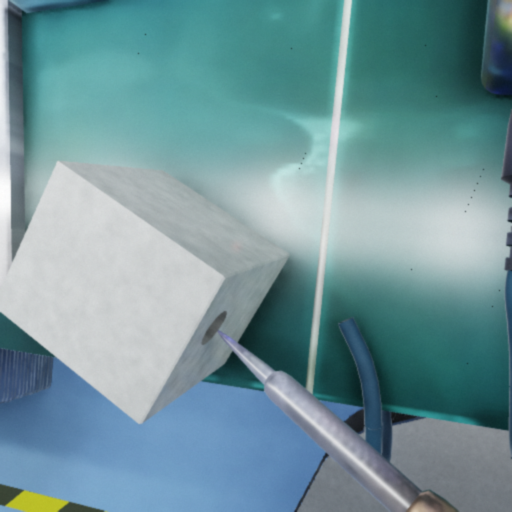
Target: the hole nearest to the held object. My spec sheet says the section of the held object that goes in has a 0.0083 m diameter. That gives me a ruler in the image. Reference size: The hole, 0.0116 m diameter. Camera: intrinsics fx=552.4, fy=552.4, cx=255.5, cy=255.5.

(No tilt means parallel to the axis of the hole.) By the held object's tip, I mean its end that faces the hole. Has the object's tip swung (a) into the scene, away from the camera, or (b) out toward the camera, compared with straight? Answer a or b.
a

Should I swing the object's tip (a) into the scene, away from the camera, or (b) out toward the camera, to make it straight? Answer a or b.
b

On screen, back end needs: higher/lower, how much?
Higher, 5.5°

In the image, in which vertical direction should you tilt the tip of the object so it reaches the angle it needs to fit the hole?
Down

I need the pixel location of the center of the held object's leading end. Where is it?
(218, 330)

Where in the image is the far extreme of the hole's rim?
(217, 330)

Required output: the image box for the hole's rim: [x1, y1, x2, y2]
[201, 310, 226, 345]

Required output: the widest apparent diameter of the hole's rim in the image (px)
42

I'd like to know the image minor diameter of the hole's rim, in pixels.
9

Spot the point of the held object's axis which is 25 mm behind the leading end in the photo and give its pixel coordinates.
(281, 388)

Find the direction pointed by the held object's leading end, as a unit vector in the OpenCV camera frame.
[-0.70, -0.54, 0.47]

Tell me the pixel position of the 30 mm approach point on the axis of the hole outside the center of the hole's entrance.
(301, 391)

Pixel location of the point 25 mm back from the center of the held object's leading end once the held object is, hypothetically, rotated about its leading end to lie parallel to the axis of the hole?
(290, 383)

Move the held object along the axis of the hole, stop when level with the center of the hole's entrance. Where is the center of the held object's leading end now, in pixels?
(214, 328)
